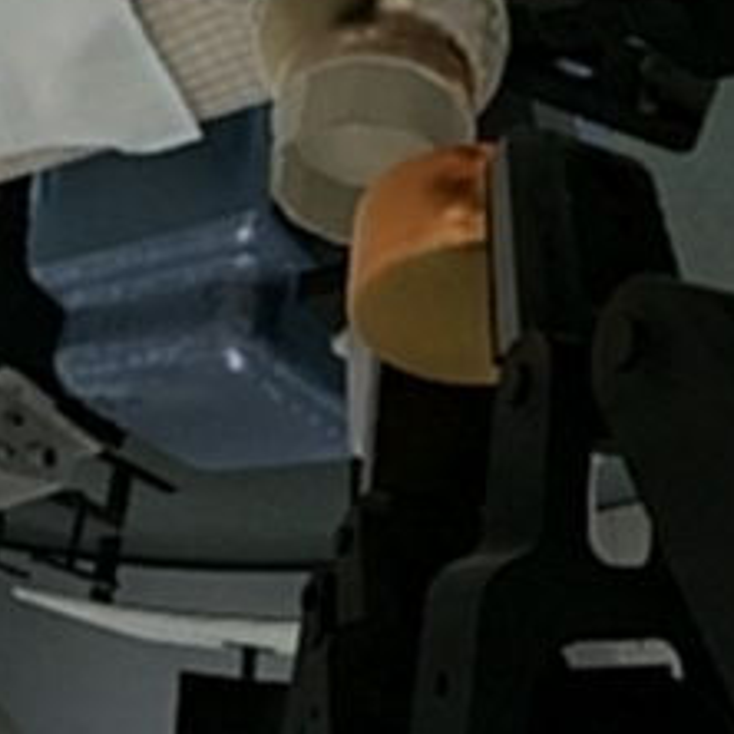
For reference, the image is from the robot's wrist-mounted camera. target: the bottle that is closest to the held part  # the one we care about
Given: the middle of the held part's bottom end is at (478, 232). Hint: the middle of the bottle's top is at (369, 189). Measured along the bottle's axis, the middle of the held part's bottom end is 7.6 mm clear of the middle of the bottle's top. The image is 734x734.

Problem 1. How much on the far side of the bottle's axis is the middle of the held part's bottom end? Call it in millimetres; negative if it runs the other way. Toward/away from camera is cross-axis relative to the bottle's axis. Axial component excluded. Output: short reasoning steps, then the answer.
Leading end at (478, 232), bottle at (369, 189)
Gap along the axis ≈ 7.6 mm
Pushed straight on, it lands at (476, 197)
Its miss has a component of 5.6 px further from the camera
Scale that way ≈ 3.66 px/mm
Offset = 5.6 / 3.66 = 1.5 mm
Answer: 1.5
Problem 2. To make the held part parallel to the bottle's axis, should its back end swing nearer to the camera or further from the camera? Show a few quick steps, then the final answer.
If it were straight, the held part would be seen about 53° from end-on
It's seen about 48° from end-on
Its back end leans 53 - 48 = 5° nearer to the camera, so its leading end points further from the camera
Answer: further
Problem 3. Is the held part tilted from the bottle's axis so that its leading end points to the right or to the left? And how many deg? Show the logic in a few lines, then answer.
Leading end at (478, 232)
10 mm back along its center line: (480, 279)
If it were straight, that would be at (481, 282)
The difference has a component of 1.3 px to the left
At about 6.39 px/mm, that's 1.3 / 6.39 = 0.2 mm
Its back end leans asin(0.2 / 10) = 1° that way, so its leading end points to the right
Answer: 1° right
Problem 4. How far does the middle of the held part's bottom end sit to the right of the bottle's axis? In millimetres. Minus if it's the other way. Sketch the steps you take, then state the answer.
Leading end at (478, 232), bottle at (369, 189)
Gap along the axis ≈ 7.6 mm
Pushed straight on, it lands at (476, 197)
Its miss has a component of 107.6 px to the right
Scale that way ≈ 5.86 px/mm
Offset = 107.6 / 5.86 = 18.4 mm
Answer: 18.4
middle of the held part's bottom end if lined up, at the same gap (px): (366, 224)
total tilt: 5°
